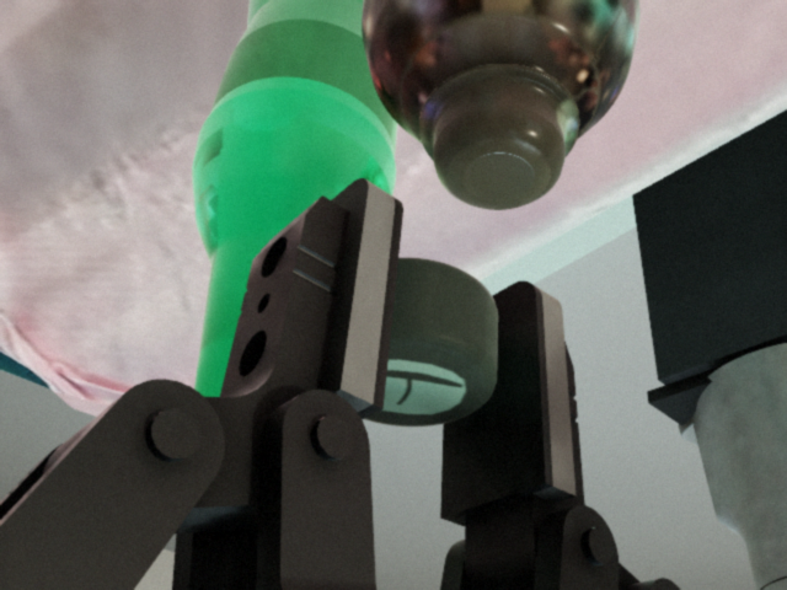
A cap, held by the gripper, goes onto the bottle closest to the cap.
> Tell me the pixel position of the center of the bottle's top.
(498, 178)
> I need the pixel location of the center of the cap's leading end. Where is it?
(411, 308)
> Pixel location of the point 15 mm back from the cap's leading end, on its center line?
(406, 387)
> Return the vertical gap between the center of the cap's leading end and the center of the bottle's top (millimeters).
35 mm
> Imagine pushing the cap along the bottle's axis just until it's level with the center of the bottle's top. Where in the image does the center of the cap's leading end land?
(422, 159)
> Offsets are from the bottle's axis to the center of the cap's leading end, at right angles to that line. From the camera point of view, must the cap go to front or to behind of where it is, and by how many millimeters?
To behind, 5 mm
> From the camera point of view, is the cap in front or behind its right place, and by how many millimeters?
In front, 5 mm
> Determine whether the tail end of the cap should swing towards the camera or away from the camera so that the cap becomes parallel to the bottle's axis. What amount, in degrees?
0 degrees
